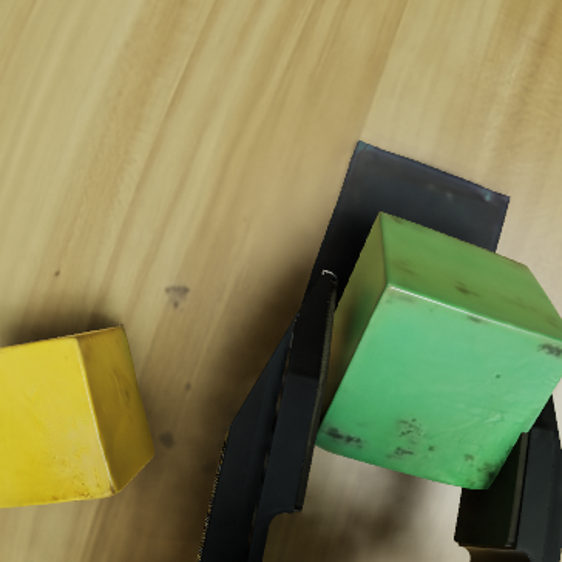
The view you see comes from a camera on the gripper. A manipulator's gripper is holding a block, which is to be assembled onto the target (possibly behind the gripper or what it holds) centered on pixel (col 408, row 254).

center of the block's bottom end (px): (422, 308)
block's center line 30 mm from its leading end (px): (438, 375)
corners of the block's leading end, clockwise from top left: (379, 208), (529, 264), (460, 392), (318, 347)
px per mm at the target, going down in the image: 3.5
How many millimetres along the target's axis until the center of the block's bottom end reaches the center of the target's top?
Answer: Unclear from nearly end-on: probably 14 to 32 mm. A side view would settle it.
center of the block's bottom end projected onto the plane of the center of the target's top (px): (407, 305)
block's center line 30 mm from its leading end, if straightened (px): (449, 313)
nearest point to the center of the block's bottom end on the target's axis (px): (424, 249)
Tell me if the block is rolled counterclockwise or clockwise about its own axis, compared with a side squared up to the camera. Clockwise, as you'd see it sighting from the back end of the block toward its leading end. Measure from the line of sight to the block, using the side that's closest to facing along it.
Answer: clockwise
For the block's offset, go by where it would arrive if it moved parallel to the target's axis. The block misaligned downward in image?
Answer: Yes
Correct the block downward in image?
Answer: No
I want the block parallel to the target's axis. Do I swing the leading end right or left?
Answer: left
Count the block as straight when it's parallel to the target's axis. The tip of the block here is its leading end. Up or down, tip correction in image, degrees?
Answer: Down 25°
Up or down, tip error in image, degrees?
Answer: Up 25°
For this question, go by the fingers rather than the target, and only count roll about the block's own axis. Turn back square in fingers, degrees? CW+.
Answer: -3°
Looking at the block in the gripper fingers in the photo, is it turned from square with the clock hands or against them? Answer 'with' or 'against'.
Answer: with
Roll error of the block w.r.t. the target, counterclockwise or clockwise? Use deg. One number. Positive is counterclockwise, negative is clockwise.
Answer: -3
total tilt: 26°
